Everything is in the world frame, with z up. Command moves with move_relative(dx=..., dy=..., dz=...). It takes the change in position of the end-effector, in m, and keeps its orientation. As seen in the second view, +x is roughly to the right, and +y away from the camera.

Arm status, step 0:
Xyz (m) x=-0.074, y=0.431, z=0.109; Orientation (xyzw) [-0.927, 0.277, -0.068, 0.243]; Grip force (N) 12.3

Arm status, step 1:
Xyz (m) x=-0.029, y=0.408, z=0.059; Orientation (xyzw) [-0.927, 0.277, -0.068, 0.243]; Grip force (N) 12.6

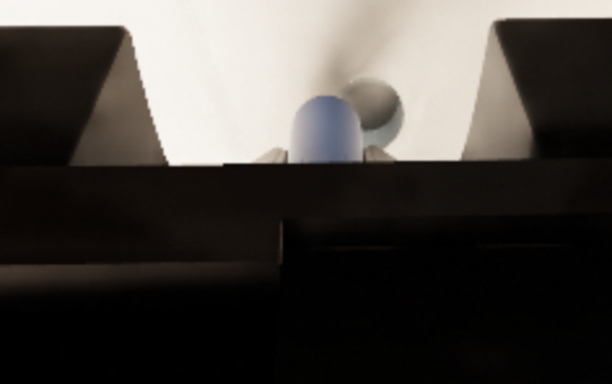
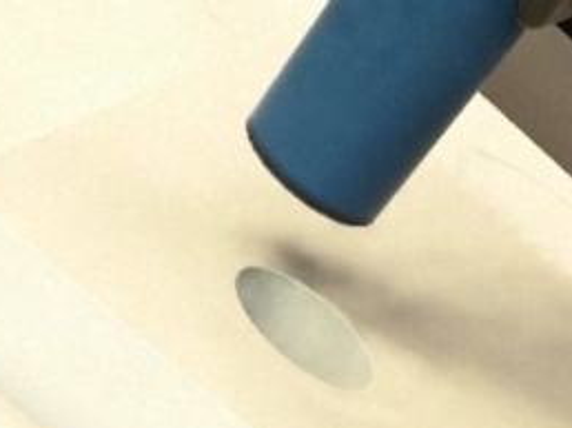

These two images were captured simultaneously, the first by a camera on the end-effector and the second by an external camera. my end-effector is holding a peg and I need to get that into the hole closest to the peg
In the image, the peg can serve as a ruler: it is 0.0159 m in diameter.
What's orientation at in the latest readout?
[-0.927, 0.277, -0.068, 0.243]
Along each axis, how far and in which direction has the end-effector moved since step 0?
x=0.045, y=-0.023, z=-0.050
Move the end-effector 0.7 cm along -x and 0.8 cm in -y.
move_relative(dx=-0.007, dy=-0.008, dz=0.000)
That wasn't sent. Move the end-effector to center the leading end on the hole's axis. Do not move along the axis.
move_relative(dx=0.008, dy=-0.006, dz=0.000)
